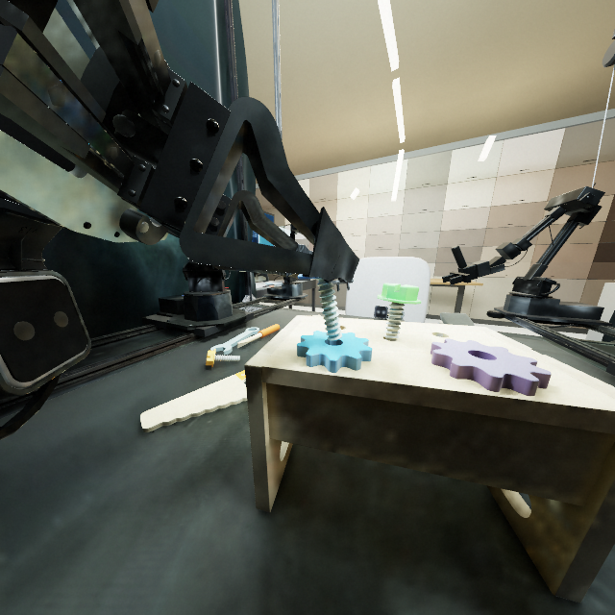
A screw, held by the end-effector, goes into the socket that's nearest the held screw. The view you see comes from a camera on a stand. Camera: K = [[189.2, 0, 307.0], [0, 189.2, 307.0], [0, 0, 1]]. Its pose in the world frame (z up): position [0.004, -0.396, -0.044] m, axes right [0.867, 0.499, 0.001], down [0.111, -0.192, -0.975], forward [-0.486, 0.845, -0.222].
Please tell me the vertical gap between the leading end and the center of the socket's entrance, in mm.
3.3 mm

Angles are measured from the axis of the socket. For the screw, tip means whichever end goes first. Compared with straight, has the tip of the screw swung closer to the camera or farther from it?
farther

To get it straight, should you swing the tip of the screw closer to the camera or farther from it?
closer

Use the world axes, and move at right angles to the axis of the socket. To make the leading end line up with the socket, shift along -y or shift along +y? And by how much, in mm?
+y, 1.3 mm

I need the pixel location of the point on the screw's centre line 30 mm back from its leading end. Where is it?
(328,298)

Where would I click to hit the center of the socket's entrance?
(333,341)

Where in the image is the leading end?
(334,338)

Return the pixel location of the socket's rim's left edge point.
(324,341)

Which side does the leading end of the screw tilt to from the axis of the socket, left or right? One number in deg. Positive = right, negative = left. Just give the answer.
11

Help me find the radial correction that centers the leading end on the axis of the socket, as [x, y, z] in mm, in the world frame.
[-1.3, 1.3, 0.0]

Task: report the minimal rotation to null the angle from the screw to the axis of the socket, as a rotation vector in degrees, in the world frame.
[-8, 8, 0]

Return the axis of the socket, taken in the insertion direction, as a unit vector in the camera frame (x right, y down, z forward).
[0.00, 0.98, 0.22]

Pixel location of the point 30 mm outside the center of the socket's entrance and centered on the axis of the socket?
(335,301)

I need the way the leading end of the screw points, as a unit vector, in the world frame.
[0.15, 0.14, -0.98]

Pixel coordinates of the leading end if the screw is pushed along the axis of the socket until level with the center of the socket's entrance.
(334,342)

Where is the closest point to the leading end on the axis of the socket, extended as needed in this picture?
(333,337)

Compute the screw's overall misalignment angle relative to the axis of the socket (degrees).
12 deg
